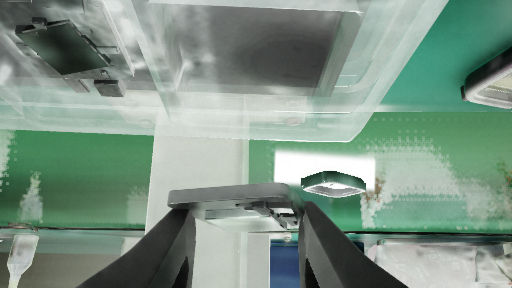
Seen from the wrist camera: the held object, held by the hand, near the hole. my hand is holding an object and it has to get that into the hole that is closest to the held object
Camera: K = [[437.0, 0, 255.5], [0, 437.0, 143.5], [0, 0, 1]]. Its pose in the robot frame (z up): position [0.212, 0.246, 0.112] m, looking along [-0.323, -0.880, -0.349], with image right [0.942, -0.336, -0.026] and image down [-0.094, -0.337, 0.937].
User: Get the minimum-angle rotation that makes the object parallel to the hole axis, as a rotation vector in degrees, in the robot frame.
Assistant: [0, -1, 0]

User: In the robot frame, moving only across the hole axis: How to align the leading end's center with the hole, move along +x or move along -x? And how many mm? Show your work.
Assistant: Move right ≈ -0.1 mm, along [0.94, -0.35, 0.00]
Move to the far side ≈ -2.7 mm, along [-0.35, -0.94, 0.00]
x: -0.1 × 0.94 + -2.7 × -0.35 = 0.9 mm
Final answer: 0.9 mm +x

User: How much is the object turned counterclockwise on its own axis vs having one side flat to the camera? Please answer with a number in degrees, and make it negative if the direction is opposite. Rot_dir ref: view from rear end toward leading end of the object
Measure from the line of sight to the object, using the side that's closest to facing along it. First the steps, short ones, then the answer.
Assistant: Across its leading end, its midline runs from (199, 207) to (305, 201)
Square to the camera, that would run from (193, 203) to (306, 205)
So it's rolled about 20° counterclockwise
Final answer: 20

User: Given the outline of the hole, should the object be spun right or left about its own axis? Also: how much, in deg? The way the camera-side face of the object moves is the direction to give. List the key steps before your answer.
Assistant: Across its leading end, its midline runs from (199, 207) to (305, 201)
Matched to the hole, that would run from (193, 203) to (306, 205)
So it's rolled about 21° left
Final answer: 21 deg right

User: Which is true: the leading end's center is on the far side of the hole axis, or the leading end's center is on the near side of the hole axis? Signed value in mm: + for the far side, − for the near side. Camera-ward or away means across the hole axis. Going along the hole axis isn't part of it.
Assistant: 2.7

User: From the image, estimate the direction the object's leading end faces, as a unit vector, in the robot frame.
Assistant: [-0.01, 0.00, -1.00]

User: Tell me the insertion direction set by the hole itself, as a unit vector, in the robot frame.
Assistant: [0.00, 0.00, -1.00]

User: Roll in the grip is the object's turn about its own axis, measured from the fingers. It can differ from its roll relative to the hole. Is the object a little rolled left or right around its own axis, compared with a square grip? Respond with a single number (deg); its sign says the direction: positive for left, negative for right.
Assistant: 20

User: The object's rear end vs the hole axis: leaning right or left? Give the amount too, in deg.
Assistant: 1 deg right

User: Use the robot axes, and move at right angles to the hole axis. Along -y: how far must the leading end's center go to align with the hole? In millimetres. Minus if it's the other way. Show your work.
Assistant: Move right ≈ -0.1 mm, along [0.94, -0.35, 0.00]
Move to the far side ≈ -2.7 mm, along [-0.35, -0.94, 0.00]
y: -0.1 × -0.35 + -2.7 × -0.94 = 2.6 mm
Final answer: -2.6
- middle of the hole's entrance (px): (253, 81)
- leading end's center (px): (250, 204)
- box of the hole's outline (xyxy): [150, 4, 364, 128]
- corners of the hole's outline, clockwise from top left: (150, 4), (364, 13), (315, 128), (185, 123)
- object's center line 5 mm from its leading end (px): (249, 223)
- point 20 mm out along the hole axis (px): (251, 149)

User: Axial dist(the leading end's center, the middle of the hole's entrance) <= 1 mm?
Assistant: no
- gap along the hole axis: 34.2 mm
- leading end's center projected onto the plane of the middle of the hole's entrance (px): (253, 86)
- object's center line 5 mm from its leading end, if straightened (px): (249, 223)
